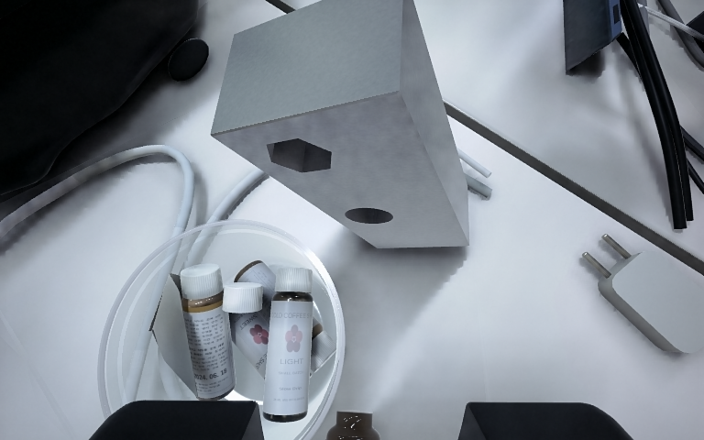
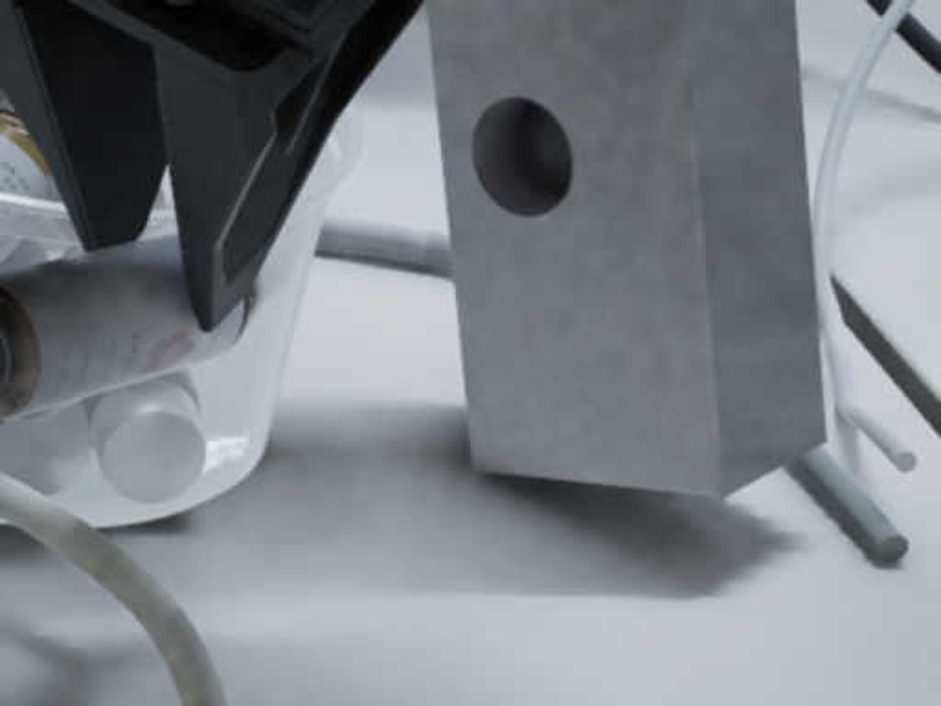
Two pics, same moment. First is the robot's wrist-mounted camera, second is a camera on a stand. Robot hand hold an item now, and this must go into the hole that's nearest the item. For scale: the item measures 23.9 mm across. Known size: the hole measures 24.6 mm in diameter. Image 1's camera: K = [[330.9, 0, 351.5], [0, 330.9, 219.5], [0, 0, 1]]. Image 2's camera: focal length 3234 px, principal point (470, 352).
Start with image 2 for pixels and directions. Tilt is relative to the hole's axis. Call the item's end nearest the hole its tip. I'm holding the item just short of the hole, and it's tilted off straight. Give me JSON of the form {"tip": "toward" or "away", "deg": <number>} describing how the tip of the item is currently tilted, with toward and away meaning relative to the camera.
{"tip": "away", "deg": 4}
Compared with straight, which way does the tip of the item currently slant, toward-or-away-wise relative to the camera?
Away from the camera
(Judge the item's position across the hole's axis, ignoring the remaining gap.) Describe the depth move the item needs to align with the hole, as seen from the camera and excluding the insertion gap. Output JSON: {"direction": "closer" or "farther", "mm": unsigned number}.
{"direction": "closer", "mm": 4.6}
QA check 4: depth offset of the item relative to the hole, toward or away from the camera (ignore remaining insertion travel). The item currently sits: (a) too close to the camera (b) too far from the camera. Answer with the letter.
b
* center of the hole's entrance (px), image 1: (368, 216)
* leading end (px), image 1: (354, 412)
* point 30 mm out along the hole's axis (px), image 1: (365, 275)
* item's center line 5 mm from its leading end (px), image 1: (354, 425)
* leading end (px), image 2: (227, 287)
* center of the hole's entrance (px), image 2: (521, 157)
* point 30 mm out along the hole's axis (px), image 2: (433, 188)
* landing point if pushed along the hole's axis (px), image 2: (512, 183)
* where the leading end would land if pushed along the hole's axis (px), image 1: (367, 220)
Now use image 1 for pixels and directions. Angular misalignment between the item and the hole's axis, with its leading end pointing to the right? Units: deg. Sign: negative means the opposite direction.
-1
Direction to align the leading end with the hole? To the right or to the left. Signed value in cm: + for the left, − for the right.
-0.06
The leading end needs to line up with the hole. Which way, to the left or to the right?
right
